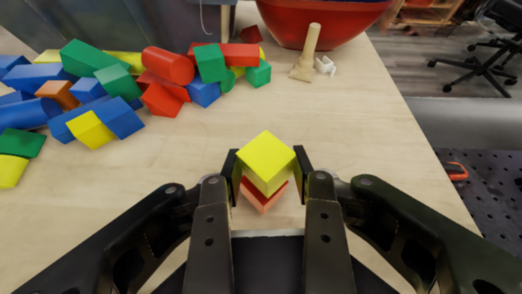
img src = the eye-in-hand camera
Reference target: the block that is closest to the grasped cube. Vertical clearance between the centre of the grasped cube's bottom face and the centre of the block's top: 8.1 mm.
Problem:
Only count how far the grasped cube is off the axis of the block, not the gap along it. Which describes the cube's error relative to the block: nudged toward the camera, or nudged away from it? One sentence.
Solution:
It's nudged away from the camera.
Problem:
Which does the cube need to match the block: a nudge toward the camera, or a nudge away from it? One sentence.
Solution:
It needs a nudge toward the camera.
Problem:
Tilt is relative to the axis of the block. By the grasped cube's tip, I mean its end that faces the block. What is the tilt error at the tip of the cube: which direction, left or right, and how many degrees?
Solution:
Right, 5°
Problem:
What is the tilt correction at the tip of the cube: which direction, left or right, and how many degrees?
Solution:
Left, 5°
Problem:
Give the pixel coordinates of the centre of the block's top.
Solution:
[263, 180]
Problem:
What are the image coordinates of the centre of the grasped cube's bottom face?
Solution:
[267, 173]
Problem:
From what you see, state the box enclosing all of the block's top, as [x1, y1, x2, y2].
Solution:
[237, 157, 289, 206]
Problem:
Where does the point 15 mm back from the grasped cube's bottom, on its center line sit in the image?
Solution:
[266, 163]
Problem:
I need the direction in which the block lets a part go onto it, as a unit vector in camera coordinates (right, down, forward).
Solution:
[-0.02, 0.56, 0.83]
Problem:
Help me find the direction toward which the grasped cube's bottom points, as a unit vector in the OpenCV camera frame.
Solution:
[0.07, 0.56, 0.83]
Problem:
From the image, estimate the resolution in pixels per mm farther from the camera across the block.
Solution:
1.1
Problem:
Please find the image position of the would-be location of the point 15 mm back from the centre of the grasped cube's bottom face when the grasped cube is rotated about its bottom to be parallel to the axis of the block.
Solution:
[268, 163]
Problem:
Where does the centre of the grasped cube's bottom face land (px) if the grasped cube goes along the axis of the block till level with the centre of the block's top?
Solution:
[267, 177]
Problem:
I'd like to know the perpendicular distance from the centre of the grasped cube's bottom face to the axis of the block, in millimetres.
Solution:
4
